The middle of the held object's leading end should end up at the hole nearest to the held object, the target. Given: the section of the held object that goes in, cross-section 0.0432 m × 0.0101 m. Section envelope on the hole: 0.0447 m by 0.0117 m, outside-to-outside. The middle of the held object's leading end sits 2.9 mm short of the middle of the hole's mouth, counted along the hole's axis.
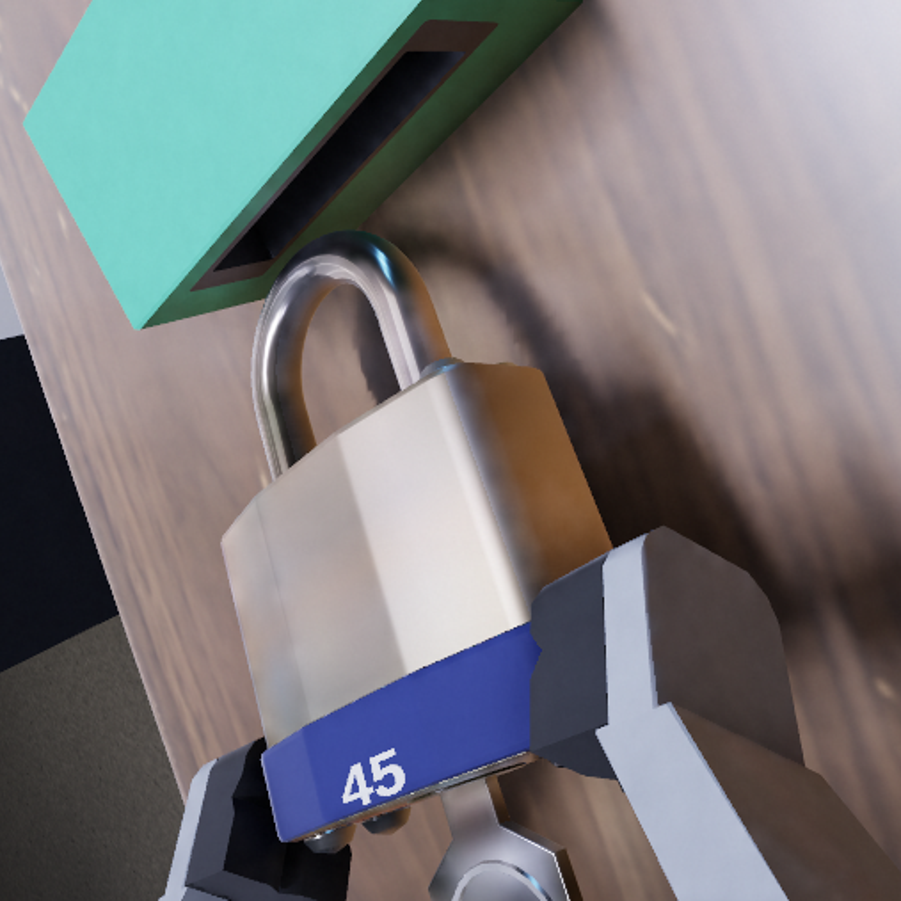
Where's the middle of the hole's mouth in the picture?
(330, 169)
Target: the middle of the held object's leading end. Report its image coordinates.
(304, 253)
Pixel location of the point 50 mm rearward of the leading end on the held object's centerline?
(409, 594)
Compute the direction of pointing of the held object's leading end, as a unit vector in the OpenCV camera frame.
[-0.29, -0.86, 0.43]
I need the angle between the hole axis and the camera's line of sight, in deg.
69°
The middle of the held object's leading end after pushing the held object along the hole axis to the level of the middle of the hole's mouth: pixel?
(294, 236)
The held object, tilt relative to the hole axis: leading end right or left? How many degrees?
right, 11°
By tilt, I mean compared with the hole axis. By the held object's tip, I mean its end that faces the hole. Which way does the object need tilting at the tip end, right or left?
Left
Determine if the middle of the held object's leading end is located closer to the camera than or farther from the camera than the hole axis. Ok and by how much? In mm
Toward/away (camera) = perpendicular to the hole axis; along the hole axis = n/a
farther, 15.2 mm
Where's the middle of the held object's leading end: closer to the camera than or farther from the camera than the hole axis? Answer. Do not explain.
farther
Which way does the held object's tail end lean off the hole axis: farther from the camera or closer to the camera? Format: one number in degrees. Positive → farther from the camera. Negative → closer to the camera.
-14
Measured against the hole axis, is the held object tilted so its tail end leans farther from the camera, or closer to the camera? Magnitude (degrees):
closer, 14°
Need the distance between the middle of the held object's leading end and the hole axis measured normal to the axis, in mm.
17.5 mm
